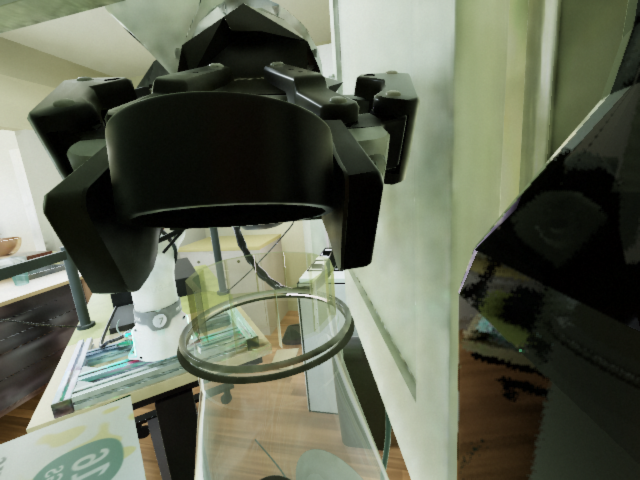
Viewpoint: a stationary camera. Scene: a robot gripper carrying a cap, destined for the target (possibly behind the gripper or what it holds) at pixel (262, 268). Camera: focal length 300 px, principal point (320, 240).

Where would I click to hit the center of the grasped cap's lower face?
(235, 220)

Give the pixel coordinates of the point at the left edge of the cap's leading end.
(124, 225)

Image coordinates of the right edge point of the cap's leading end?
(331, 215)

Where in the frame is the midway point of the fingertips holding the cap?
(232, 246)

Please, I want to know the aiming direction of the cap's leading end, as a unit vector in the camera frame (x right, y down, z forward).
[0.07, 1.00, -0.01]

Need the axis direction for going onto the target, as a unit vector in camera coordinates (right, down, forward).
[0.08, 0.98, 0.20]

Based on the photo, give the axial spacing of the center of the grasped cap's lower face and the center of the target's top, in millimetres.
12.8 mm

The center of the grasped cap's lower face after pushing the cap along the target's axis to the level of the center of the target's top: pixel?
(244, 282)

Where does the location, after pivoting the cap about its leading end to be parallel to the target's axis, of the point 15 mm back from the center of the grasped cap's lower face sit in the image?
(224, 138)

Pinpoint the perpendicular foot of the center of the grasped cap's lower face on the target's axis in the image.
(255, 213)

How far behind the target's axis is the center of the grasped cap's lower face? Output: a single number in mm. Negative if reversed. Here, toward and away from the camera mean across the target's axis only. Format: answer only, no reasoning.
-9.0

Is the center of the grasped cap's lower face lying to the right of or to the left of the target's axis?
Left

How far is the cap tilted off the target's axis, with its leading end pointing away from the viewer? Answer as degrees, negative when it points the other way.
-11.7

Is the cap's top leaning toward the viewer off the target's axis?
No

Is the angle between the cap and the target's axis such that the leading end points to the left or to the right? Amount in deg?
Left, 3.4°
